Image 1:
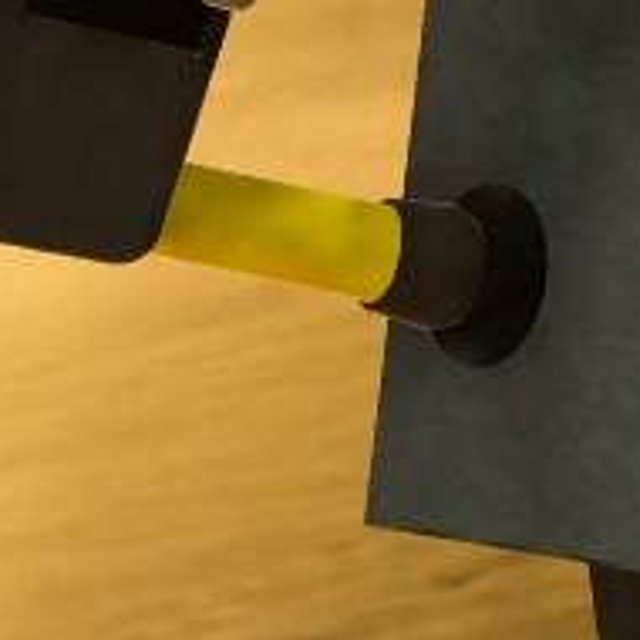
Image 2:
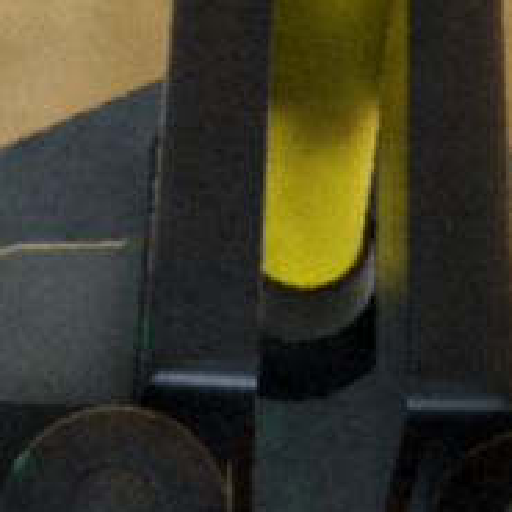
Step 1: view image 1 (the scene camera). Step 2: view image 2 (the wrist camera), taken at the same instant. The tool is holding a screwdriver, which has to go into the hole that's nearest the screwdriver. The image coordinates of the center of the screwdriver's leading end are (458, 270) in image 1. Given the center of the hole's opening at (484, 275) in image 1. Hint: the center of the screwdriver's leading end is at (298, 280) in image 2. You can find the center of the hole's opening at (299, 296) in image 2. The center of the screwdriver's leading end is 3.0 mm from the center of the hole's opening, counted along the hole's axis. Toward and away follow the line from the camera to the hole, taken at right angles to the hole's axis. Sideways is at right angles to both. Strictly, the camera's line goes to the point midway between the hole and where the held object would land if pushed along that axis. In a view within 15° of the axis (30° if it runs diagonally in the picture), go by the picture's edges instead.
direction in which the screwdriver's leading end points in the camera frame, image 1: [0.87, 0.17, 0.47]
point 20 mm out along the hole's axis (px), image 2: (249, 192)
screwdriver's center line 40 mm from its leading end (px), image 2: (325, 27)
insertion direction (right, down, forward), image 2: [0.22, 0.57, 0.79]
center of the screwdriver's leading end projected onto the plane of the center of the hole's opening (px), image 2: (304, 294)
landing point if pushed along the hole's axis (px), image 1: (481, 274)
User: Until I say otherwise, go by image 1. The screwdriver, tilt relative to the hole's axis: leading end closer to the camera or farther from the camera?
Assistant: closer
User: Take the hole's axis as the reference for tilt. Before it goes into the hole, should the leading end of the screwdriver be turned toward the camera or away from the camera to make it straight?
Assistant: away
